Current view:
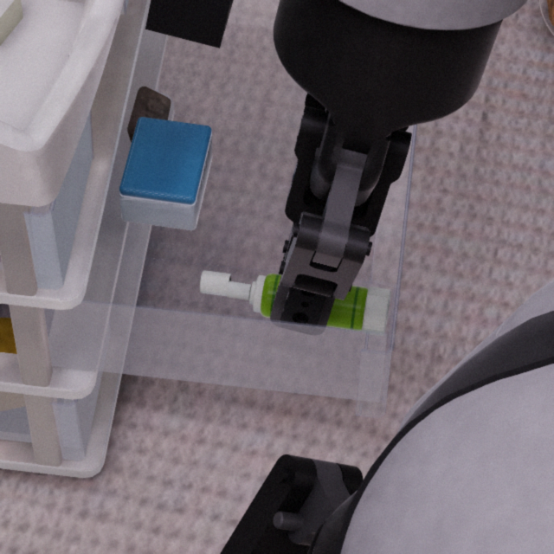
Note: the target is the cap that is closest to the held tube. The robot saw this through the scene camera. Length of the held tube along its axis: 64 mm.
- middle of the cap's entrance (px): [229, 285]
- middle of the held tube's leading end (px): [228, 289]
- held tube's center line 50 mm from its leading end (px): [352, 307]
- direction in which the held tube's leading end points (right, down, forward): [-0.99, -0.15, 0.08]
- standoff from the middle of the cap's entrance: 0.2 mm
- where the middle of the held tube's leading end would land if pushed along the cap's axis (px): [227, 289]

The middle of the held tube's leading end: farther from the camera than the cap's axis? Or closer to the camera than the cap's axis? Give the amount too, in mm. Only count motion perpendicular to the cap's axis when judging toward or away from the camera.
Can't tell exactly from this view: probably between 17.0 mm closer and 1.0 mm farther. A closer look or another angle would help.

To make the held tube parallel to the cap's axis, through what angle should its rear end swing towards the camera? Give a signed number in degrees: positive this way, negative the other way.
-1

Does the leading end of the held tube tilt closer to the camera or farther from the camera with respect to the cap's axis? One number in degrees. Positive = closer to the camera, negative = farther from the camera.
-1

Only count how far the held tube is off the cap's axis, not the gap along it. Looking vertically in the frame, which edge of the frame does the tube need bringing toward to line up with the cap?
The top edge

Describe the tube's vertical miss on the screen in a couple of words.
Too far down
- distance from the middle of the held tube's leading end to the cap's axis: 4.3 mm
